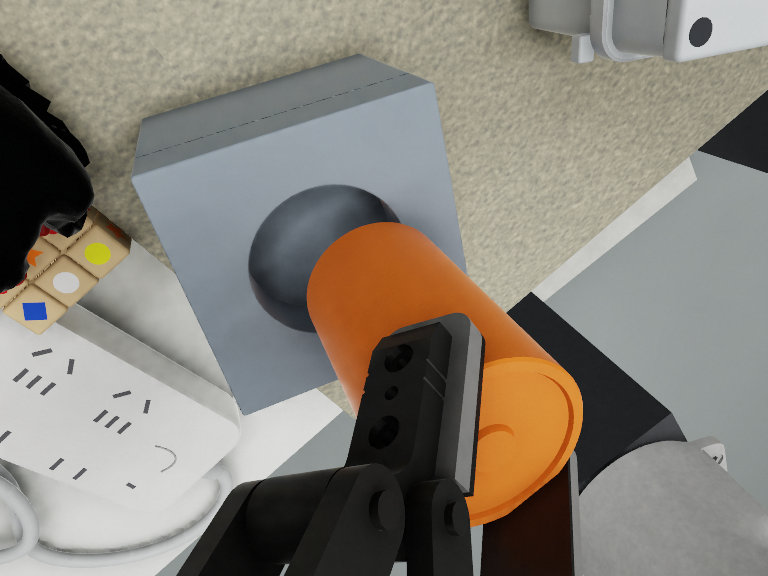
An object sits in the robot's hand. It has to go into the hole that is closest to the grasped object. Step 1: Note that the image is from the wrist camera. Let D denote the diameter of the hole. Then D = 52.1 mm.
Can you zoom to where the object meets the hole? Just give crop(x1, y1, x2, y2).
crop(210, 90, 620, 500)
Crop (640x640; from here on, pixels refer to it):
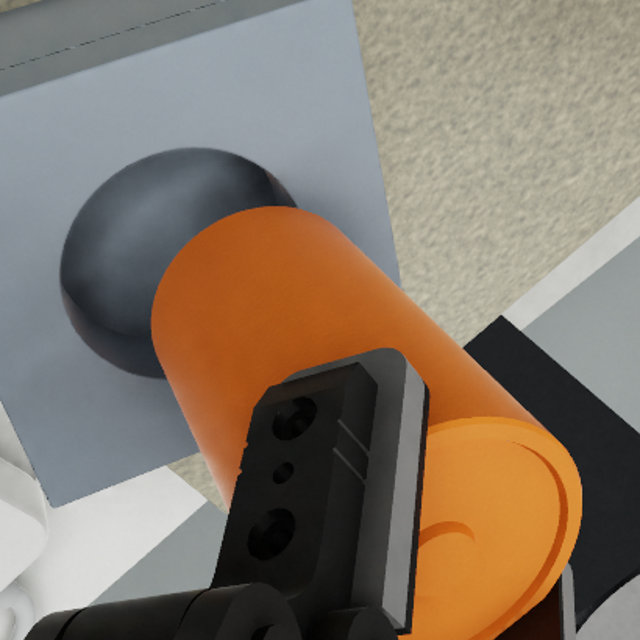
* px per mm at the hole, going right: 4.7

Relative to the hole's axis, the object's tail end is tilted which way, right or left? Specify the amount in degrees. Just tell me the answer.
right, 1.1 degrees
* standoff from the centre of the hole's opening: 3 mm

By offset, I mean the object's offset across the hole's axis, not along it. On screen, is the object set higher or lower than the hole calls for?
lower

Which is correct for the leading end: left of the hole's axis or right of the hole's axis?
right

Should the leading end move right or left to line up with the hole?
left
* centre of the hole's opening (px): (188, 270)
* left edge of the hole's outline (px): (60, 287)
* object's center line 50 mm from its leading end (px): (353, 441)
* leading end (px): (260, 310)
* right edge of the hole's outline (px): (307, 254)
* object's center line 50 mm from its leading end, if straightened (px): (348, 440)
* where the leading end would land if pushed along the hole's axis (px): (257, 305)
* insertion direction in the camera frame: [-0.31, -0.44, 0.84]
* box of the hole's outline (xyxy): [61, 149, 306, 379]
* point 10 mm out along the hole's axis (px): (200, 291)

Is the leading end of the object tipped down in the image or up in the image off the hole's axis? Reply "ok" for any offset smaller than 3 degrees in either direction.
ok

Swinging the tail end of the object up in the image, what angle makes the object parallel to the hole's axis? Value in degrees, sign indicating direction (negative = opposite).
0.4
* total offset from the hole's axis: 18 mm
